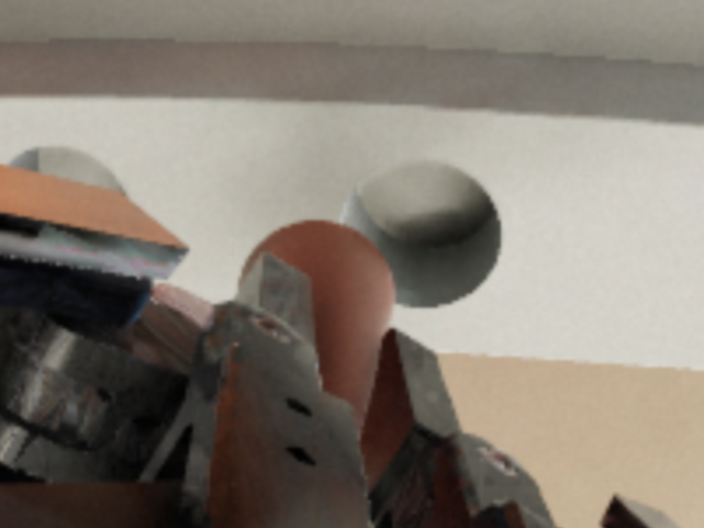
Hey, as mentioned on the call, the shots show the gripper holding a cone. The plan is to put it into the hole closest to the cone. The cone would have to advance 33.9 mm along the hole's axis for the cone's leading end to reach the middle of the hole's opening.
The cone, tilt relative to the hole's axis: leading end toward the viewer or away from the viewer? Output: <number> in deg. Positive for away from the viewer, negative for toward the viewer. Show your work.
If it were straight, the cone would be seen about 28° from end-on
It's seen about 15° from end-on
Its tail end leans 28 - 15 = 13° toward the viewer, so its leading end points away from the viewer
Answer: 13
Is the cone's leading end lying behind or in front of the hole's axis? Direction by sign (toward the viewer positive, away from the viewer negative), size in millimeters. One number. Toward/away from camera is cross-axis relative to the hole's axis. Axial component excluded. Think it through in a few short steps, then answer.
Leading end at (315, 297), hole at (420, 235)
Gap along the axis ≈ 33.9 mm
Pushed straight in, it lands at (342, 214)
Its miss has a component of 1.2 px toward the viewer
Scale that way ≈ 5.04 px/mm
Offset = 1.2 / 5.04 = 0.2 mm
Answer: 0.2
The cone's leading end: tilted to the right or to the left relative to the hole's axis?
Left
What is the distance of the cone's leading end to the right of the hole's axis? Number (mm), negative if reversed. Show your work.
Leading end at (315, 297), hole at (420, 235)
Gap along the axis ≈ 33.9 mm
Pushed straight in, it lands at (342, 214)
Its miss has a component of 80.2 px to the left
Scale that way ≈ 5.52 px/mm
Offset = 80.2 / 5.52 = 14.5 mm
Answer: -14.5
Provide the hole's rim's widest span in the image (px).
163
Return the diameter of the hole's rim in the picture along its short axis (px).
148
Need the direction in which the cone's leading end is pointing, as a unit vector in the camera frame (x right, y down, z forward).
[0.00, -0.32, 0.95]
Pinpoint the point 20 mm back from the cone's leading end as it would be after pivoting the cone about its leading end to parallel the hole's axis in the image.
(295, 359)
